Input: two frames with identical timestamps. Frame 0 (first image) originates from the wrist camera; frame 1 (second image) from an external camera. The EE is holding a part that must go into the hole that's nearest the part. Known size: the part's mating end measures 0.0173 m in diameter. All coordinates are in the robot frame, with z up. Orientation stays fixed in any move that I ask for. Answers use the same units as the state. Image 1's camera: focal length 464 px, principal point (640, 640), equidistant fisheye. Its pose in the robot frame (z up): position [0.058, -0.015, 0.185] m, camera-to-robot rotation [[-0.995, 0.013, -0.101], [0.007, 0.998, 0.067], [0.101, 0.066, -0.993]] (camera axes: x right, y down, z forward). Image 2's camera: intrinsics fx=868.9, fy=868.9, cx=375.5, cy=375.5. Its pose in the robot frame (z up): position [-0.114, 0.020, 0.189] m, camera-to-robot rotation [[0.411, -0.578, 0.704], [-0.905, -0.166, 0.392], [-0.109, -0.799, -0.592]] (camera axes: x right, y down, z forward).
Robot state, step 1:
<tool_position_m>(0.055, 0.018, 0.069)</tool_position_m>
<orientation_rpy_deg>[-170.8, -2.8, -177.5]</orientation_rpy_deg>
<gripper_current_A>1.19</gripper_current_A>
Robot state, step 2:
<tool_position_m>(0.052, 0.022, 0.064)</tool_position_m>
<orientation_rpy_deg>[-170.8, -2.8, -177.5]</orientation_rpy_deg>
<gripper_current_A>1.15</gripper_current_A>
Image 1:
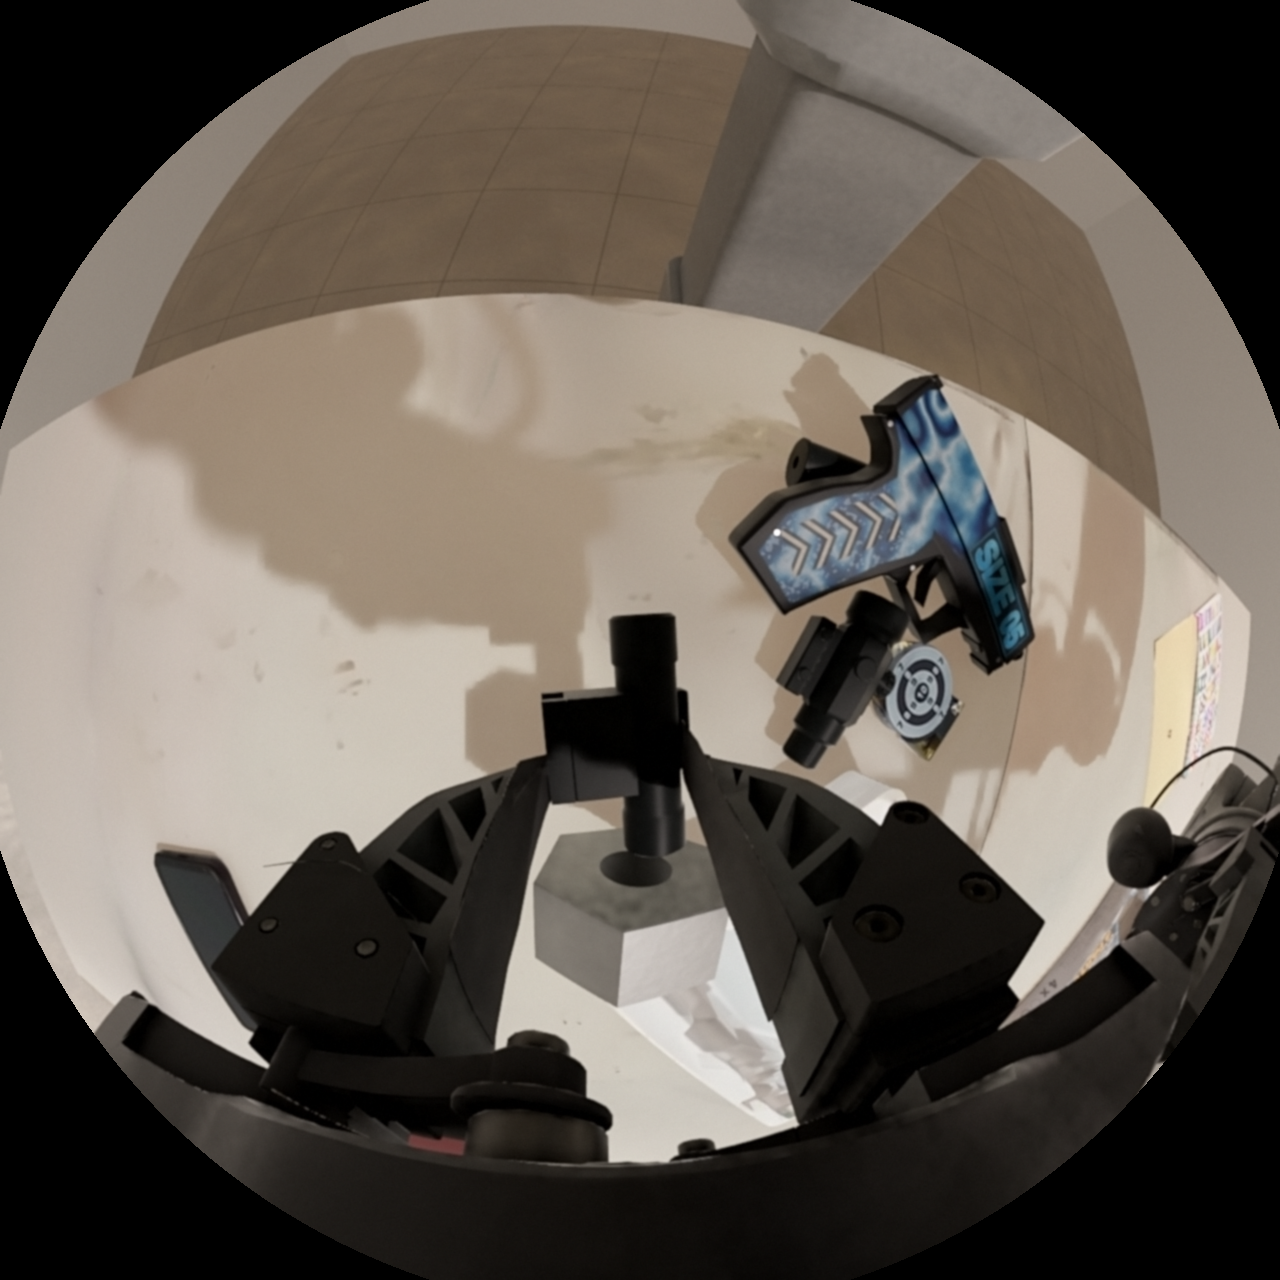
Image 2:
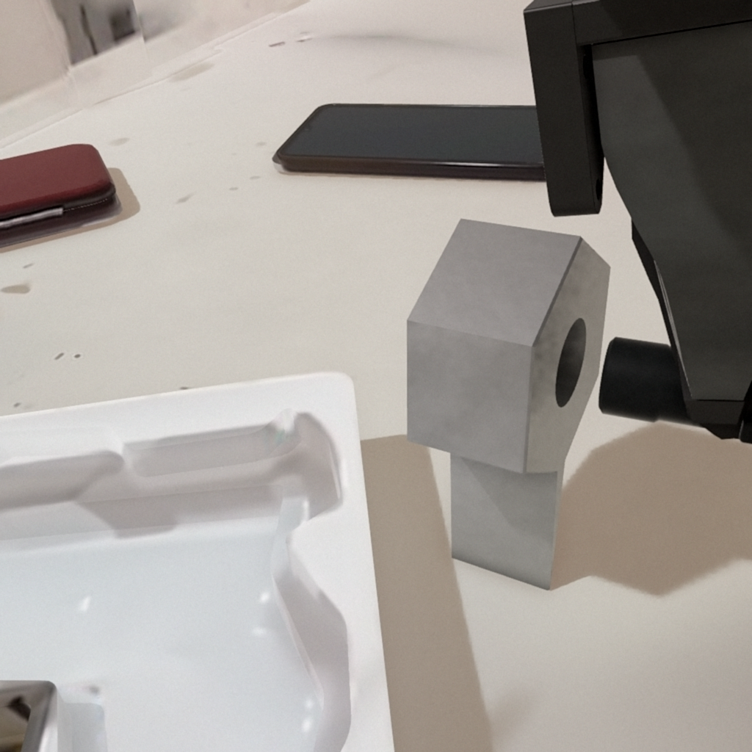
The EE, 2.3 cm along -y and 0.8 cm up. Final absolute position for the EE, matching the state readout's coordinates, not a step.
(0.052, -0.001, 0.072)
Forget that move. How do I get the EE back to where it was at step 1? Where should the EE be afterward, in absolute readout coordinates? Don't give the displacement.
(0.055, 0.018, 0.069)
